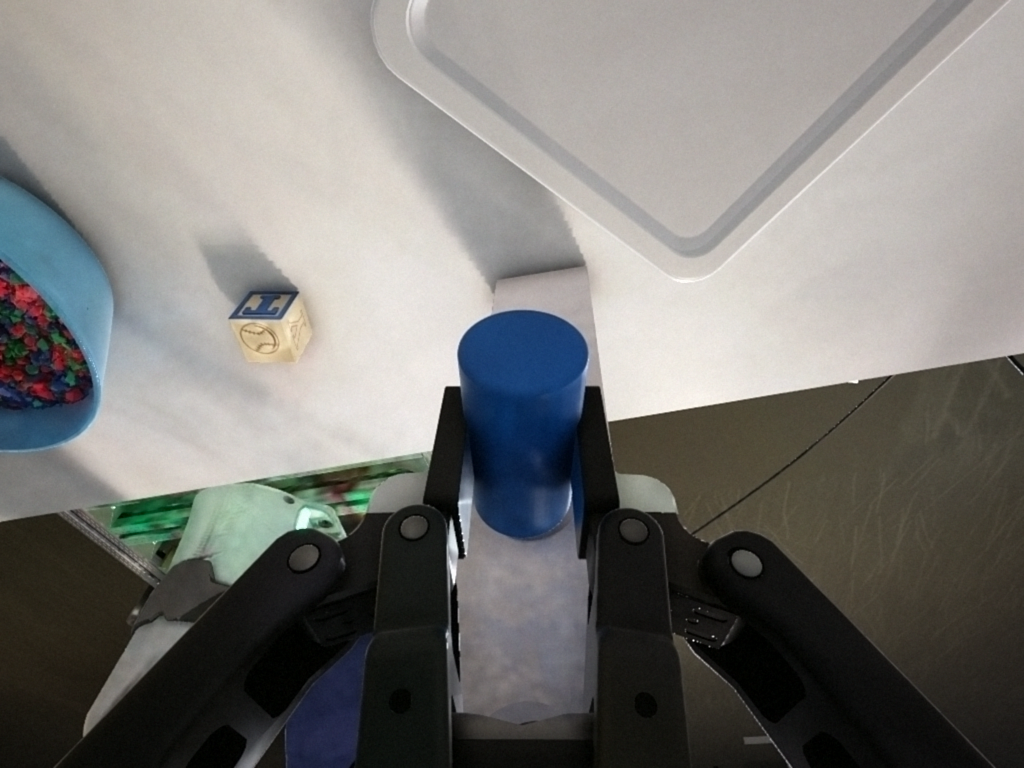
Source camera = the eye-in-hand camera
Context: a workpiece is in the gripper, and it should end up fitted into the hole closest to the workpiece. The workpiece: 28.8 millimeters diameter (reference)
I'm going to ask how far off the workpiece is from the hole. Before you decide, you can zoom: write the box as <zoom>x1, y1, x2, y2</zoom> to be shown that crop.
<zoom>320, 310, 700, 690</zoom>
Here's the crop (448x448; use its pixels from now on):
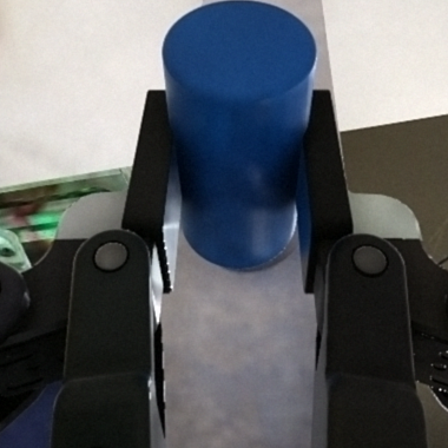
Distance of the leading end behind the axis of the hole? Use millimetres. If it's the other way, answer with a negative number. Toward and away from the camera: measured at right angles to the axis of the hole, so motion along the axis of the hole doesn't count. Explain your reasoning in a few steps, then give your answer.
Leading end at (238, 218), hole at (250, 221)
Gap along the axis ≈ 17.4 mm
Pushed straight in, it lands at (250, 257)
Its miss has a component of 34.0 px toward the viewer
Scale that way ≈ 3.01 px/mm
Offset = 34.0 / 3.01 = 11.3 mm
Final answer: -11.3
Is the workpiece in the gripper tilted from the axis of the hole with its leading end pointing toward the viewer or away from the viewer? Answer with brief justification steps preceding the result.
If it were straight, the workpiece would be seen about 38° from end-on
It's seen about 33° from end-on
Its rear end leans 38 - 33 = 5° toward the viewer, so its leading end points away from the viewer
Final answer: Away
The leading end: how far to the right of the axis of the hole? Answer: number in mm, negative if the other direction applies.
-3.0
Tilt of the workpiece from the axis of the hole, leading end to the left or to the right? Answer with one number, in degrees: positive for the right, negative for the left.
-10
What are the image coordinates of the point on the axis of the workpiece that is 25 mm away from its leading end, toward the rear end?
(238, 155)
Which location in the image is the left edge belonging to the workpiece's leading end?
(181, 230)
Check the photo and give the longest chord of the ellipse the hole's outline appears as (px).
113
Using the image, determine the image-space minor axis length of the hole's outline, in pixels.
92
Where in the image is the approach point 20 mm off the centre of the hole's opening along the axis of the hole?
(237, 176)
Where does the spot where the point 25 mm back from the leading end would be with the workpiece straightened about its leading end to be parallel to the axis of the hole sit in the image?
(217, 152)
